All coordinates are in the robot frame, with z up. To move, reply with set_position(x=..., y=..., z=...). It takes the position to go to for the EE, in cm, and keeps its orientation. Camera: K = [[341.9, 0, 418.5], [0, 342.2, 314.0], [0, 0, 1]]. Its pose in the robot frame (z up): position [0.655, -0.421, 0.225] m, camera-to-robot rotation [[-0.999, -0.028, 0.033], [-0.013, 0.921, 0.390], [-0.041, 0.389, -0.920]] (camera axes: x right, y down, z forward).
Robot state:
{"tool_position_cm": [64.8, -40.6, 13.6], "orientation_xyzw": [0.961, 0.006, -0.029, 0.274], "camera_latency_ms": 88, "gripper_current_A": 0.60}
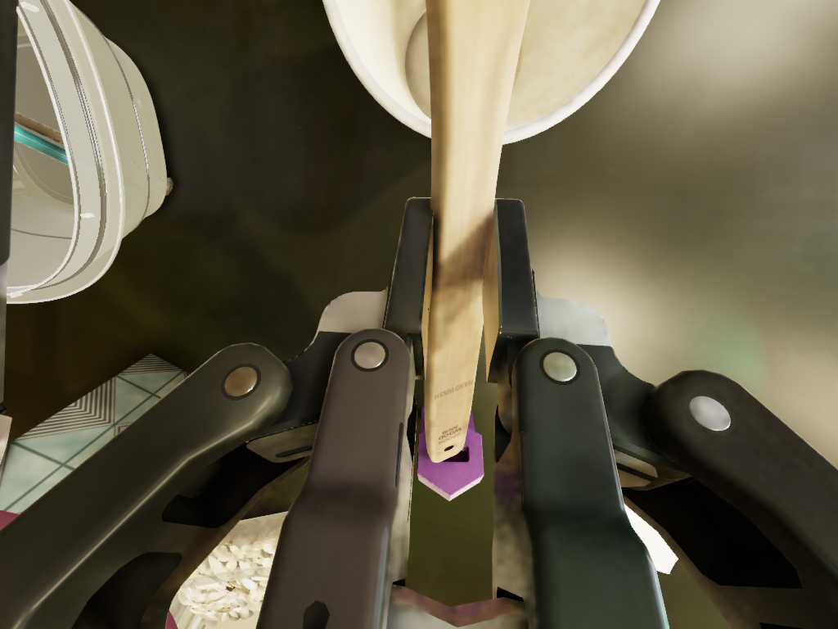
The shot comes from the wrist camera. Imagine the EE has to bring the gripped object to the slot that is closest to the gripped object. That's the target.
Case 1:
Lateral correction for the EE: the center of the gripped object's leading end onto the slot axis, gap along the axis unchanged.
set_position(x=64.5, y=-40.6, z=13.6)

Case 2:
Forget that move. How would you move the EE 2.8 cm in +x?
set_position(x=67.6, y=-40.6, z=13.6)
